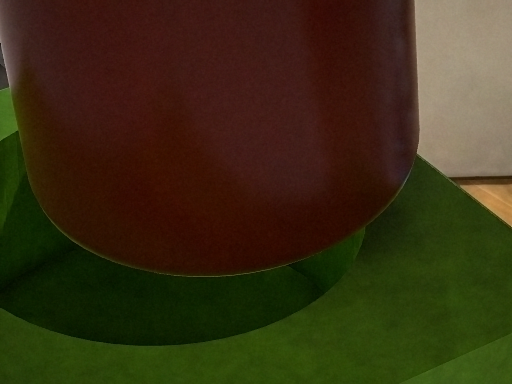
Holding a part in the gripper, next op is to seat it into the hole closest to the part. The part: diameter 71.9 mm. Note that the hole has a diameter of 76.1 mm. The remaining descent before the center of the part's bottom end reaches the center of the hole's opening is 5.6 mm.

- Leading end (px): (224, 158)
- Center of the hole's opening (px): (156, 211)
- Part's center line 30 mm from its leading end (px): (208, 23)
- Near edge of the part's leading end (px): (229, 282)
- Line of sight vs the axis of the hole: 54 degrees
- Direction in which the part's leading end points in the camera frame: [0.08, 0.77, 0.63]
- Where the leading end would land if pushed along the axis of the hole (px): (224, 183)
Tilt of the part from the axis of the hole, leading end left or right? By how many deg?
Right, 6 degrees
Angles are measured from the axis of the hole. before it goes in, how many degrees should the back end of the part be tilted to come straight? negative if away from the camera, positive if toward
-4°
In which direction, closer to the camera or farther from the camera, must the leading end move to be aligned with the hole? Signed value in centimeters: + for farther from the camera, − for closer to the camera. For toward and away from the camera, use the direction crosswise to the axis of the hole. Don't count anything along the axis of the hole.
-0.87
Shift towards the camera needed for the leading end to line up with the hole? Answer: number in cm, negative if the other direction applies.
0.87
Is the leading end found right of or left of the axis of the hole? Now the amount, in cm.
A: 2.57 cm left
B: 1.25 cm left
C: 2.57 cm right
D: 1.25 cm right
D
